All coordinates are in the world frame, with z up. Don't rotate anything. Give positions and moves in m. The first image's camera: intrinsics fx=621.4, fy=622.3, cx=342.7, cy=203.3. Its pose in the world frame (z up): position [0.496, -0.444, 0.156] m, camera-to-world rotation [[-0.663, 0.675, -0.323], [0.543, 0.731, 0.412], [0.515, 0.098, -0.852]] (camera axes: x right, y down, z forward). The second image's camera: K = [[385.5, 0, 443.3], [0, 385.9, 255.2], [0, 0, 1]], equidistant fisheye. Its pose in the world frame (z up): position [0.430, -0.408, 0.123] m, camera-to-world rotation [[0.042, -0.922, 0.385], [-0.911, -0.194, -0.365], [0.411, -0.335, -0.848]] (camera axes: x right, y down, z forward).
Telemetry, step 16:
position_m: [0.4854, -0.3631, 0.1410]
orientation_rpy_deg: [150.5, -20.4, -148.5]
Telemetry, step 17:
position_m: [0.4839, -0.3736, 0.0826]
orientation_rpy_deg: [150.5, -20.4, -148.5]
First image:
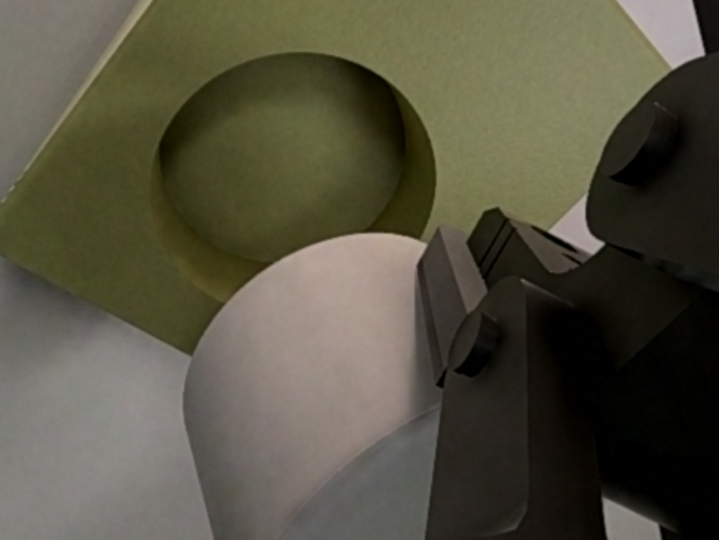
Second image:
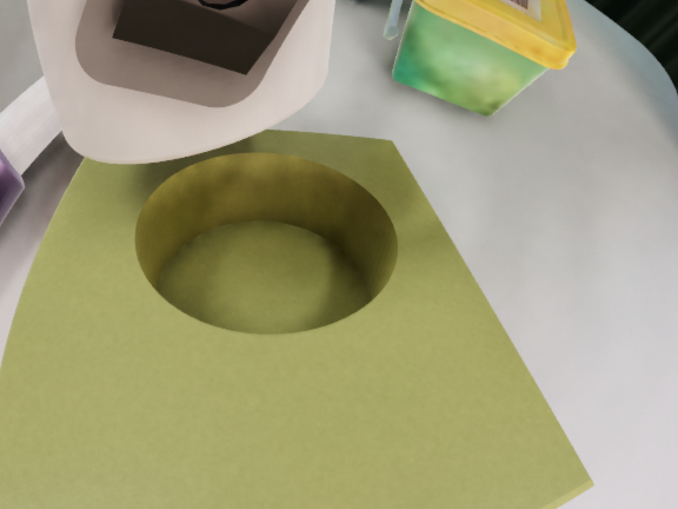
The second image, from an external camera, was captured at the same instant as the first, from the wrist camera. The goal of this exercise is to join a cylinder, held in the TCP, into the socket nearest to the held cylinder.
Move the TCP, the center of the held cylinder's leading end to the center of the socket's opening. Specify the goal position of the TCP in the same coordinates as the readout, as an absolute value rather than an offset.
[0.4655, -0.3955, 0.0671]

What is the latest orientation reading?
[150.5, -20.4, -148.5]
